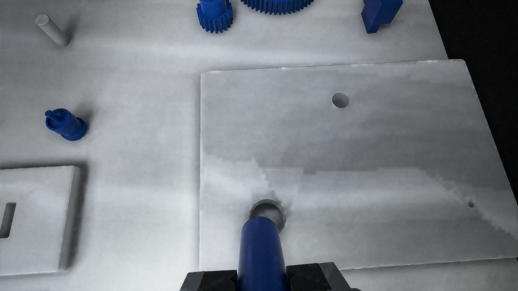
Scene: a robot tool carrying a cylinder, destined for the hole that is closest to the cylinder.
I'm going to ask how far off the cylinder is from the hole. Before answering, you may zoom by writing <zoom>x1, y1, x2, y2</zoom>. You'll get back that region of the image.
<zoom>150, 90, 340, 280</zoom>
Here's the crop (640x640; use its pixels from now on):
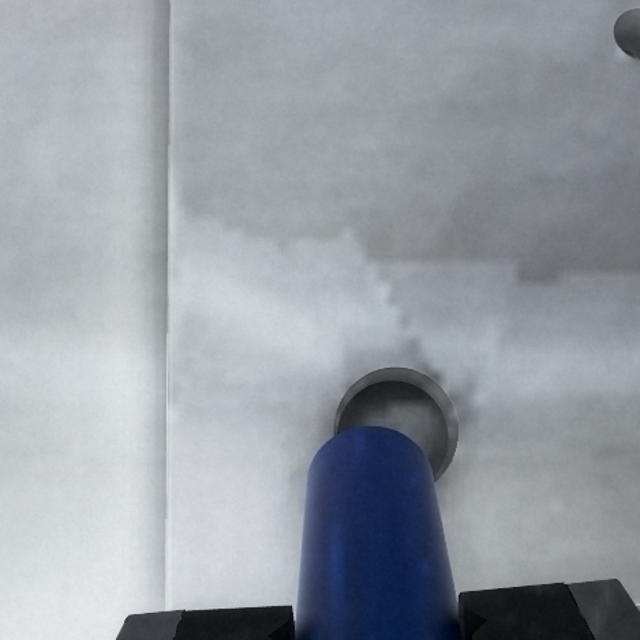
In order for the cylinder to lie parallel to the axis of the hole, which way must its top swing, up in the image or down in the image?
Up
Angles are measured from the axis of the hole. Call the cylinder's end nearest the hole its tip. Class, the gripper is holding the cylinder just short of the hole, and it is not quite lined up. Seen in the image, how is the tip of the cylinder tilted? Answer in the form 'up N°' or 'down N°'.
up 30°
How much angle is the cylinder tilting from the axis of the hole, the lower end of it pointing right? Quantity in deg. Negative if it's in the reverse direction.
-1
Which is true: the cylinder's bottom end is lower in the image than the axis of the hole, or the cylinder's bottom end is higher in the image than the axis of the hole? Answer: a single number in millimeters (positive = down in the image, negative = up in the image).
7.2
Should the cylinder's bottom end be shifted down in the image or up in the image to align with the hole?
Up
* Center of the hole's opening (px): (396, 429)
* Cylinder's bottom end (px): (369, 483)
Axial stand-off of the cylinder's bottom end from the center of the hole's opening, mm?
Can't tell exactly from nearly end-on: probably 0 to 11 mm. A side view would help.
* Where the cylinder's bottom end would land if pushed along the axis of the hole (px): (369, 484)
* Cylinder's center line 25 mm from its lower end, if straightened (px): (373, 477)
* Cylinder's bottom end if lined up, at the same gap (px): (398, 425)
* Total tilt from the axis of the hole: 30 degrees
